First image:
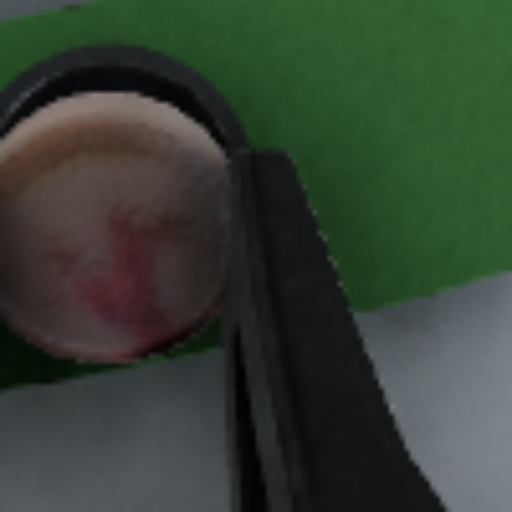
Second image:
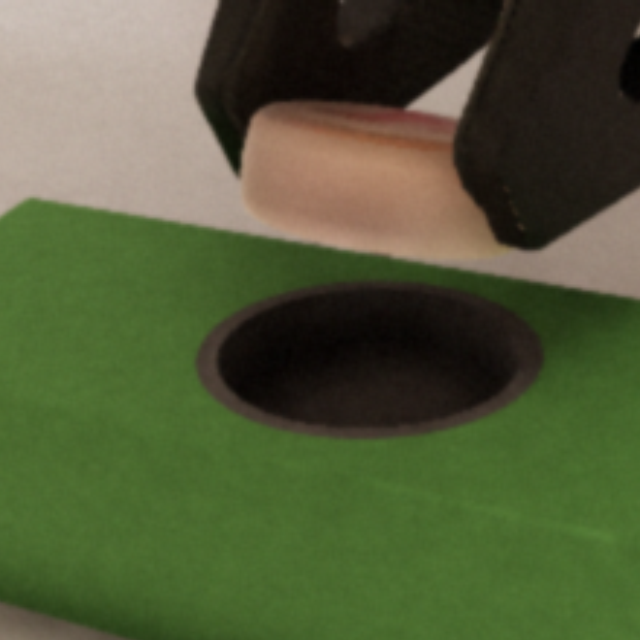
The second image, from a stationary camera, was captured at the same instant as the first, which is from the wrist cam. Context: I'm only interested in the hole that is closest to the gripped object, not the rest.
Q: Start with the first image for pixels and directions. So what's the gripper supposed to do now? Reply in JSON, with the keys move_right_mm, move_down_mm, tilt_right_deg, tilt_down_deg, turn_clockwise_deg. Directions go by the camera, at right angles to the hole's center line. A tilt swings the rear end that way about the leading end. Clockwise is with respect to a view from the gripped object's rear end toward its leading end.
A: {"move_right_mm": 0.0, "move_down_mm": -1.9, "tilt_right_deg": 0, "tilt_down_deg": -17, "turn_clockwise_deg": 0}
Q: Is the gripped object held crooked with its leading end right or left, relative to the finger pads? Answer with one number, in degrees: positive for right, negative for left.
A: 0
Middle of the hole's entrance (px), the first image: (110, 187)
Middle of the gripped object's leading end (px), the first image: (108, 211)
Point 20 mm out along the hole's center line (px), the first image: (107, 197)
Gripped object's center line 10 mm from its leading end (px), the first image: (107, 249)
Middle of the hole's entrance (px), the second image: (367, 354)
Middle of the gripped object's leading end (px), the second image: (378, 231)
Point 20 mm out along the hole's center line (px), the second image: (365, 155)
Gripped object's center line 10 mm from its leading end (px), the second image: (397, 122)
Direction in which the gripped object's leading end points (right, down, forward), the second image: [-0.11, 0.94, 0.33]
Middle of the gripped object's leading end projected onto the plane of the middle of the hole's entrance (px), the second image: (379, 346)
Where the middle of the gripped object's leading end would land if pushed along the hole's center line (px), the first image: (109, 203)
